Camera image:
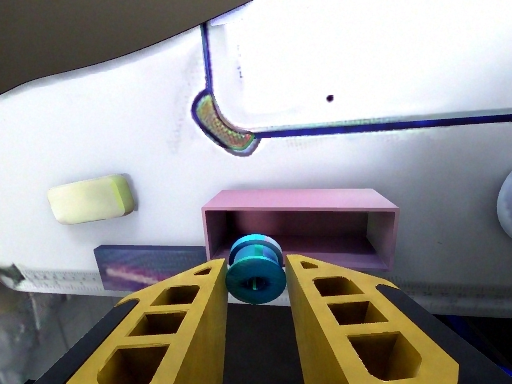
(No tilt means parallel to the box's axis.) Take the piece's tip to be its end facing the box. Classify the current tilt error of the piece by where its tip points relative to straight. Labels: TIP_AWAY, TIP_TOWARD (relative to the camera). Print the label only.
TIP_TOWARD
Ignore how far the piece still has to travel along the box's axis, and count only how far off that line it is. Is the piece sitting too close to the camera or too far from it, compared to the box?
Too far
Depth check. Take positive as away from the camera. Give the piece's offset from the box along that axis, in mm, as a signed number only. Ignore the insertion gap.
+4.2
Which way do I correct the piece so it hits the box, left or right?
right
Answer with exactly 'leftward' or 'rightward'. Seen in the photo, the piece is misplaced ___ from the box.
leftward
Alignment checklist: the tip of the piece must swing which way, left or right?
right
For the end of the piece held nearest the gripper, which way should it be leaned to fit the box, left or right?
left
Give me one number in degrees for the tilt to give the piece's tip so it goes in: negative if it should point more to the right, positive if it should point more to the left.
-9°
